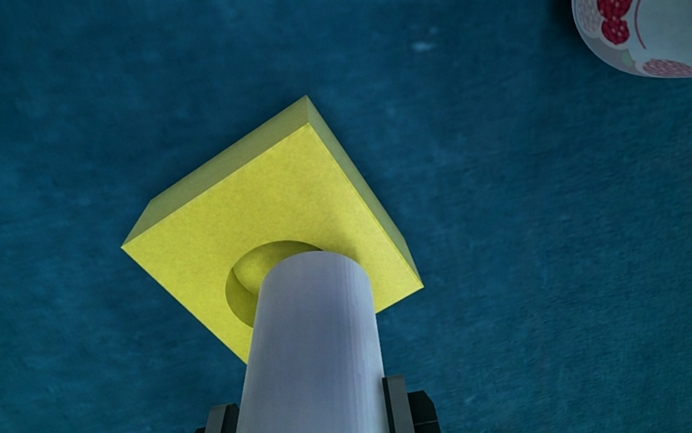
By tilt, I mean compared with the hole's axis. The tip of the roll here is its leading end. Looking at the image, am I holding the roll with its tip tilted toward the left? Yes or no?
No
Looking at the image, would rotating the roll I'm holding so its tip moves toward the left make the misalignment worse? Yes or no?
No
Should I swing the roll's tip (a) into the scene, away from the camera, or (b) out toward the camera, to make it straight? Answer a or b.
a
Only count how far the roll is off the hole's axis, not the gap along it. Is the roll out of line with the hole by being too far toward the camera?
Yes
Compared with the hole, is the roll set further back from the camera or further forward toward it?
Further forward
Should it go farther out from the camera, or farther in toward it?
Farther out from the camera, 4.9 mm.
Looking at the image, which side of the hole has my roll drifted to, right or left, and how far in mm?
Right, 13.2 mm
